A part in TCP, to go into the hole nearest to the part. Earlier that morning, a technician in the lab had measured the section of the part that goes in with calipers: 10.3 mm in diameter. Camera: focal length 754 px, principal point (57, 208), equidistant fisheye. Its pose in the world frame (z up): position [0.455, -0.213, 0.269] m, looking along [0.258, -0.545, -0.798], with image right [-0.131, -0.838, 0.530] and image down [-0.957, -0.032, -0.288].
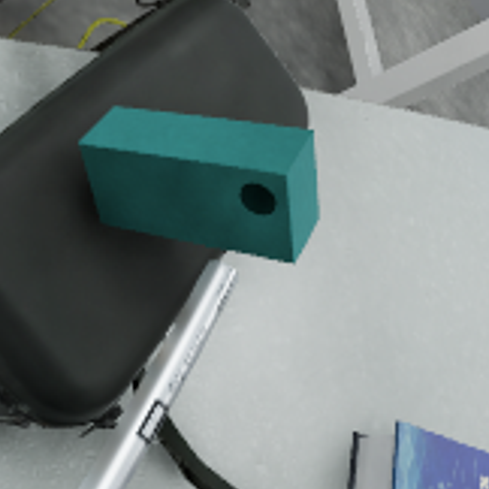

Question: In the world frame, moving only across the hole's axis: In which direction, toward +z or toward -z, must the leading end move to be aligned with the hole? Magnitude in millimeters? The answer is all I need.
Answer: 5.3 mm +z
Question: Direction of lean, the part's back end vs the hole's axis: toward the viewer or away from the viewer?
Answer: Away
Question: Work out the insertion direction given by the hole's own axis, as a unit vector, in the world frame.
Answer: [0.64, -0.77, 0.00]
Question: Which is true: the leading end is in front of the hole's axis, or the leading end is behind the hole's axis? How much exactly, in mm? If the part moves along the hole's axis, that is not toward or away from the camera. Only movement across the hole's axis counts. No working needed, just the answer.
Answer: 7.4 mm behind
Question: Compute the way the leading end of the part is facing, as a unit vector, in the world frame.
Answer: [0.74, -0.67, 0.08]
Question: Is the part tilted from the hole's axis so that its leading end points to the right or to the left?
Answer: Left
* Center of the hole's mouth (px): (257, 199)
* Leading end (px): (223, 270)
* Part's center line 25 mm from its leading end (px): (187, 338)
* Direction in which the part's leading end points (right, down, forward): [0.51, -0.71, 0.49]
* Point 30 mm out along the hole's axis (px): (216, 261)
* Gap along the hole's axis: 25.3 mm
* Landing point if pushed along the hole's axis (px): (256, 218)
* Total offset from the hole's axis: 8.0 mm
